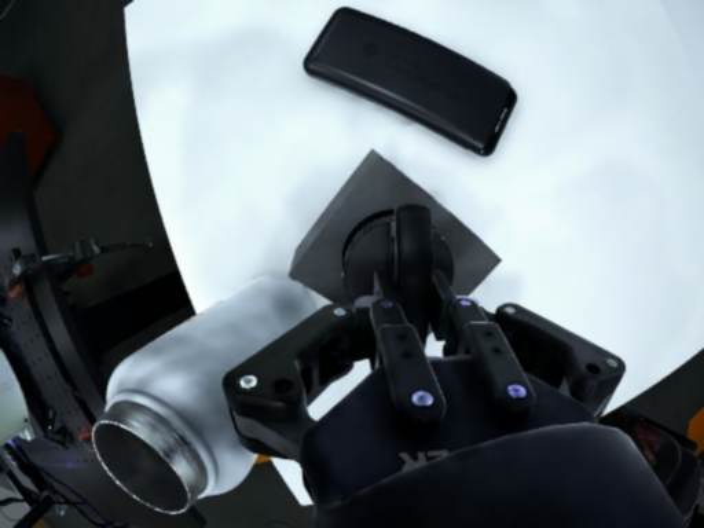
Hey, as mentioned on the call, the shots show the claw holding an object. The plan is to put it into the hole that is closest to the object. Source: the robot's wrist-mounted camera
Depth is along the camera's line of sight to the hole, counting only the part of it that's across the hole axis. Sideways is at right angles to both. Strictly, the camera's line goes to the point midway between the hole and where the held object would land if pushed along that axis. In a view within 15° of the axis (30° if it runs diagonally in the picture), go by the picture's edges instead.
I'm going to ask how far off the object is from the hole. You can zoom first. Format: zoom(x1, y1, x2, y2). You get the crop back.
zoom(280, 150, 530, 400)
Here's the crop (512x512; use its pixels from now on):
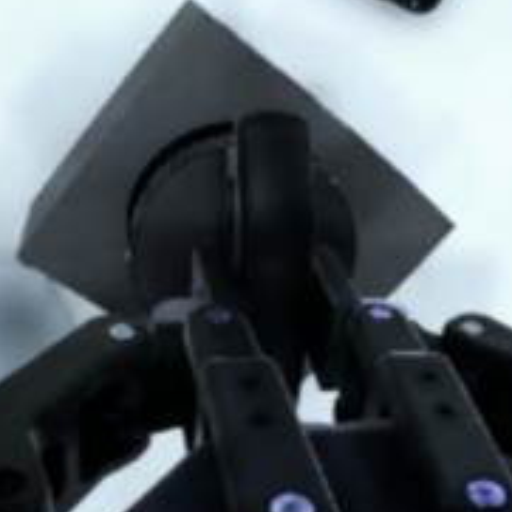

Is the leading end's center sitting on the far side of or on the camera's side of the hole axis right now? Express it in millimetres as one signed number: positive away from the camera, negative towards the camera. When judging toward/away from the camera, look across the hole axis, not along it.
-0.8

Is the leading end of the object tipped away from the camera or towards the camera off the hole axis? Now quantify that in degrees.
8° away

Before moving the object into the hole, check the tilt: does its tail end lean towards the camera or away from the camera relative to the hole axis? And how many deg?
8° towards
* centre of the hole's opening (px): (232, 223)
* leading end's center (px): (236, 235)
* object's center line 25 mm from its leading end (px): (247, 262)
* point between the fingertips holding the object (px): (260, 278)
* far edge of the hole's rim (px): (262, 306)
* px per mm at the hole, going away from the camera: 2.6
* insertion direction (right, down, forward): [-0.04, -0.44, 0.90]
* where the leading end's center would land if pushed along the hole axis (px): (231, 221)
